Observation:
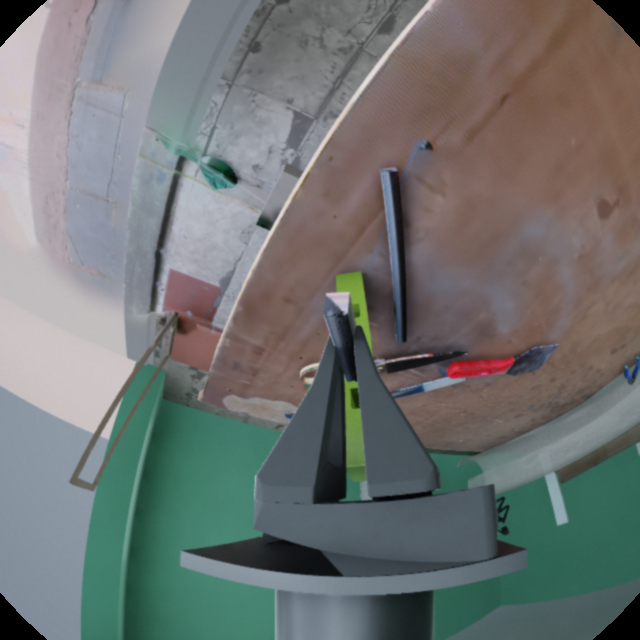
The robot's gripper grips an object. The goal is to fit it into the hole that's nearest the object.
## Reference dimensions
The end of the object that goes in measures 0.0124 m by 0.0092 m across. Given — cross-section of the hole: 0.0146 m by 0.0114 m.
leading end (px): [354, 372]
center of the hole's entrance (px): [359, 397]
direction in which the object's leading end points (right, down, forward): [0.21, 0.62, 0.76]
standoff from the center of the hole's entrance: 0.0318 m
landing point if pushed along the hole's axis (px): [360, 397]
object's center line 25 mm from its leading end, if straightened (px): [348, 345]
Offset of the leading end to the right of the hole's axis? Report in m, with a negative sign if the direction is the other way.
+0.0006
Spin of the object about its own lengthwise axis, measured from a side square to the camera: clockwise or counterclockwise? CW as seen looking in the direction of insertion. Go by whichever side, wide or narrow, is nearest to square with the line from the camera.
clockwise
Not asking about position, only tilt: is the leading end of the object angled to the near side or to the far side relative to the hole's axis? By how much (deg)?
2° to the far side
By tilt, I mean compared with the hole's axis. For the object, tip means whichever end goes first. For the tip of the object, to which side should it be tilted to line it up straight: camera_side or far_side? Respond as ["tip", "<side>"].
["tip", "camera_side"]
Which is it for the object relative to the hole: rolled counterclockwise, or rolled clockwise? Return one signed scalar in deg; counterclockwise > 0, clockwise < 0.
-8
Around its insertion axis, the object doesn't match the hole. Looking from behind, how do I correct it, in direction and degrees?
Counter-clockwise by 8°
